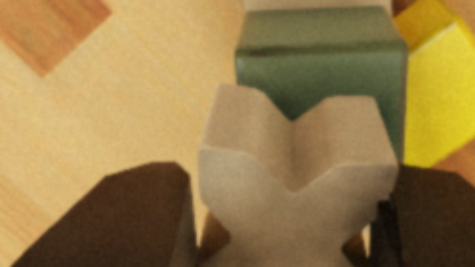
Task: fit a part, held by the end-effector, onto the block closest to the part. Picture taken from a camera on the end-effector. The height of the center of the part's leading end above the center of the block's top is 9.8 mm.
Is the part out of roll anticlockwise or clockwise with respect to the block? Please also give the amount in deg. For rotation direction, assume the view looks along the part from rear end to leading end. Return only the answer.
clockwise, 8°

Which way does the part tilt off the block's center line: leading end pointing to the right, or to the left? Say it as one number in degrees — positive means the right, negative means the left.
0

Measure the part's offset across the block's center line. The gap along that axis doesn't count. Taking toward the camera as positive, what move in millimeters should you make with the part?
1 mm

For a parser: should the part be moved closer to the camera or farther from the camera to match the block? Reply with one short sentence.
It should be moved closer to the camera.

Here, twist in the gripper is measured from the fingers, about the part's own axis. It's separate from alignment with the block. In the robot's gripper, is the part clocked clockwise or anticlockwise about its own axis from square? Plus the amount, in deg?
clockwise, 8°
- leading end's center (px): (287, 161)
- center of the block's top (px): (322, 130)
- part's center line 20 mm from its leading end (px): (288, 225)
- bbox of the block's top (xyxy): [232, 41, 410, 209]
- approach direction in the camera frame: [0.00, -0.42, 0.91]
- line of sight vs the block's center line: 23°
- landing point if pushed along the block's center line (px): (286, 137)
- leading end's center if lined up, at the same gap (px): (326, 153)
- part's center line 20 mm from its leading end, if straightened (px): (289, 225)
